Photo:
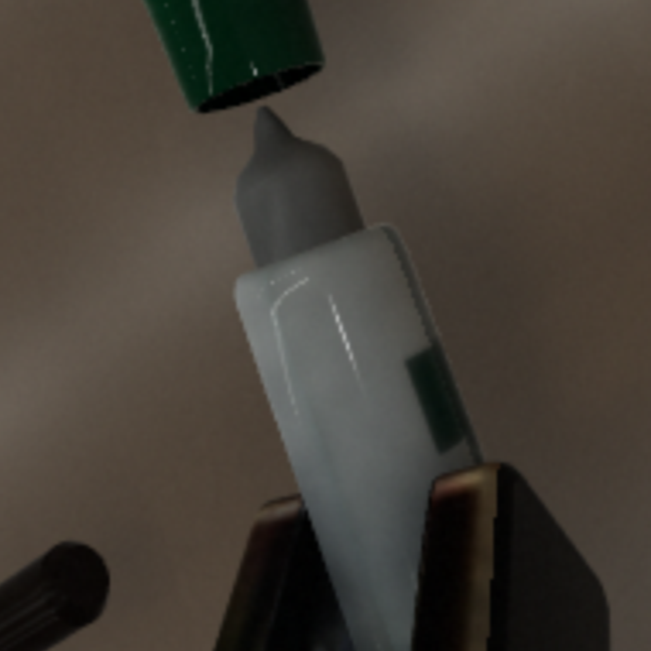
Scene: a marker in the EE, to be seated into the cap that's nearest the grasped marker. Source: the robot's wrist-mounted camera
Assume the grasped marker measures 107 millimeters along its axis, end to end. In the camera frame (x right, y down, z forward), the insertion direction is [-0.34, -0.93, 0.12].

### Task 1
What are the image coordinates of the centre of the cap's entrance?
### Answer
(259, 88)

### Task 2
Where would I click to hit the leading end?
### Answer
(261, 106)

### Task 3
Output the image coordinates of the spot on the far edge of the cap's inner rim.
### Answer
(262, 97)

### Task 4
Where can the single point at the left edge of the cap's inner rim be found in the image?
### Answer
(196, 111)

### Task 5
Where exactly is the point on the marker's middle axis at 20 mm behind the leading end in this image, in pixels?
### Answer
(329, 296)

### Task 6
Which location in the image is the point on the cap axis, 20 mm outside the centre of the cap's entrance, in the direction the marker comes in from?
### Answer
(325, 273)

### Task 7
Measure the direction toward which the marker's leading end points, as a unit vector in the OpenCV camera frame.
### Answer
[-0.34, -0.93, 0.14]

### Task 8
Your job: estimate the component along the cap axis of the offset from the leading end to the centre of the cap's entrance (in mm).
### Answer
2.1

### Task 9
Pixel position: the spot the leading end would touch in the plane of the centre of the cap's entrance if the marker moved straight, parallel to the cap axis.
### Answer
(254, 87)

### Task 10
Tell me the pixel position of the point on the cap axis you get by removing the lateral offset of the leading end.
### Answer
(266, 108)
